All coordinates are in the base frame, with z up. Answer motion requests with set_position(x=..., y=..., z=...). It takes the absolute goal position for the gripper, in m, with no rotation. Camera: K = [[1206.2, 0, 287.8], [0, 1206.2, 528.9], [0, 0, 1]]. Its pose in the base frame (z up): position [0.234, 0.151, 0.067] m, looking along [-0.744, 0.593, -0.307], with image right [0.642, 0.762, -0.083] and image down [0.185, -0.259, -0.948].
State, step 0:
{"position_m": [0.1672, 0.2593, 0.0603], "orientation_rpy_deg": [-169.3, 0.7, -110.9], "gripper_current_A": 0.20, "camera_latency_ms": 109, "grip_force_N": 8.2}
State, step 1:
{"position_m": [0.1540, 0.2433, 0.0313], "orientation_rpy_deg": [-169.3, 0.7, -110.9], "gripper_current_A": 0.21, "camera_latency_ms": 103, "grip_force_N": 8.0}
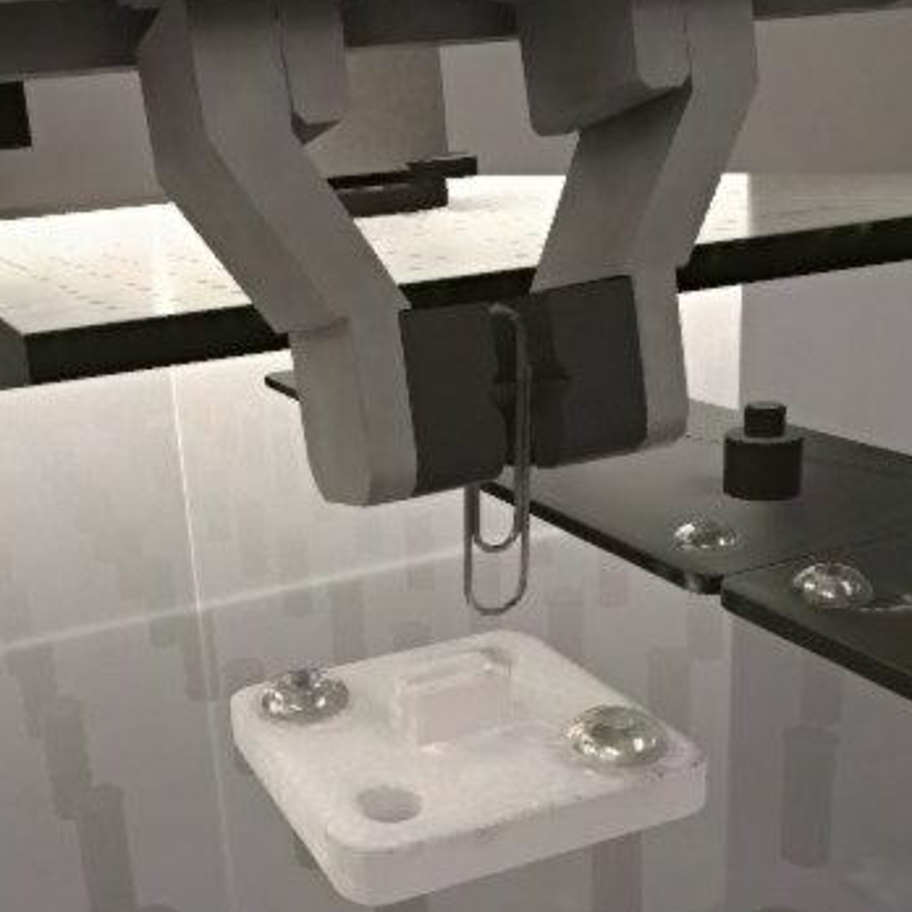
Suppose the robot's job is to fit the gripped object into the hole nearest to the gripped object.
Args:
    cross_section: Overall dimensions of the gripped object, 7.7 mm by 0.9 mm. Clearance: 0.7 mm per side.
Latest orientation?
[-169.3, 0.7, -110.9]

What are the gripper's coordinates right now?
[0.1540, 0.2433, 0.0313]

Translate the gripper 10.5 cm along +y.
set_position(x=0.1540, y=0.3483, z=0.0313)

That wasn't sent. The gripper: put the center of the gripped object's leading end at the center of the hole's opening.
set_position(x=0.1538, y=0.2356, z=0.0273)
